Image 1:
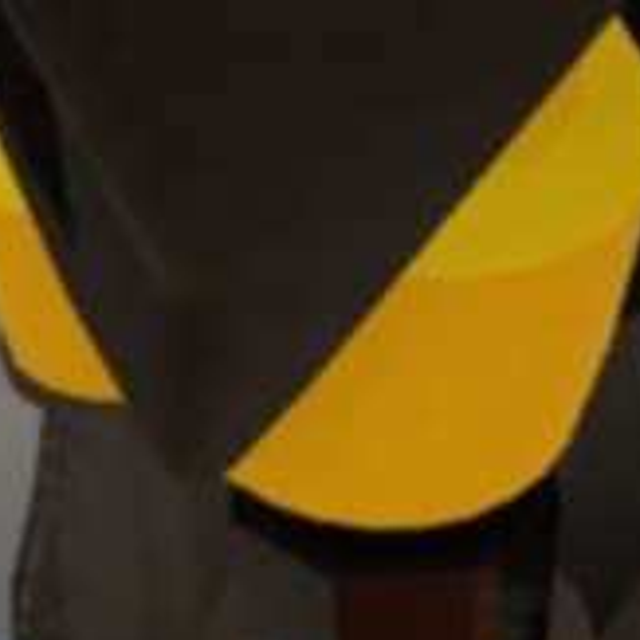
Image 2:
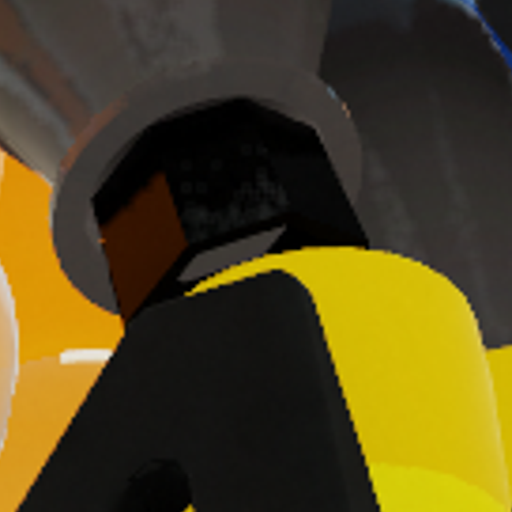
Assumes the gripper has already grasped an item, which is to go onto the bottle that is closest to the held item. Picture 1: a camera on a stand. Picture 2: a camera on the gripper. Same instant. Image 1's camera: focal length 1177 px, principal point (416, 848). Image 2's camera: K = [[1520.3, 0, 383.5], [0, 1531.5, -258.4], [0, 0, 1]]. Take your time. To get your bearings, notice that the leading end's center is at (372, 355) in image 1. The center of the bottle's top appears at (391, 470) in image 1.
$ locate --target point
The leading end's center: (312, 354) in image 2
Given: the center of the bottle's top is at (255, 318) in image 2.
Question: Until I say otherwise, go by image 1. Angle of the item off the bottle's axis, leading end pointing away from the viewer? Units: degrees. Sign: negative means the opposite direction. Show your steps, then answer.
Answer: If it were straight, the item would be seen about 60° from end-on
It's seen about 47° from end-on
Its rear end leans 60 - 47 = 13° toward the viewer, so its leading end points away from the viewer
=> 13

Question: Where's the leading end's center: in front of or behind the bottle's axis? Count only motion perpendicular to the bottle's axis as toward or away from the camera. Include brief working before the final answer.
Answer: Image 1: leading end at (372, 355), bottle at (391, 470)
Image 2: leading end at (312, 354), bottle at (255, 318)
Let g be the gap along the axis, d the offset away from image 1's camera, and s the offset to the right in image 1
s ≈ -0.9 mm
In image 1 it looks 7.0 mm out along the axis: 0.82 g + 0.57 d = 7.0
In image 2 it looks 3.3 mm across the axis (right is positive): 0.99 d - 0.16 s = 3.3
Solving: g = 6.3 mm, d = 3.2 mm
=> behind

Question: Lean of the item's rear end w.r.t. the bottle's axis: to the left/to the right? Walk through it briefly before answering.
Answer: Leading end at (372, 355)
10 mm back along its center line: (387, 217)
If it were straight, that would be at (364, 192)
The difference has a component of 21.5 px to the right
At about 17.52 px/mm, that's 21.5 / 17.52 = 1.2 mm
Its rear end leans asin(1.2 / 10) = 7° that way, so its leading end points to the left
=> right
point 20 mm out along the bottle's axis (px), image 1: (380, 147)
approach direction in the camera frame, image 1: [0.01, 0.60, 0.80]
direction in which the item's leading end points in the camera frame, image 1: [-0.12, 0.40, 0.91]
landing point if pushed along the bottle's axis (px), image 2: (290, 298)
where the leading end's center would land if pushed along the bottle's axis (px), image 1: (376, 442)

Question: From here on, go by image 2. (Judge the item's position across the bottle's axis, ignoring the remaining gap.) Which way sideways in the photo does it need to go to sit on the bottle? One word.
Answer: left

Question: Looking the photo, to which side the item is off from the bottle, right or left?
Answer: Right
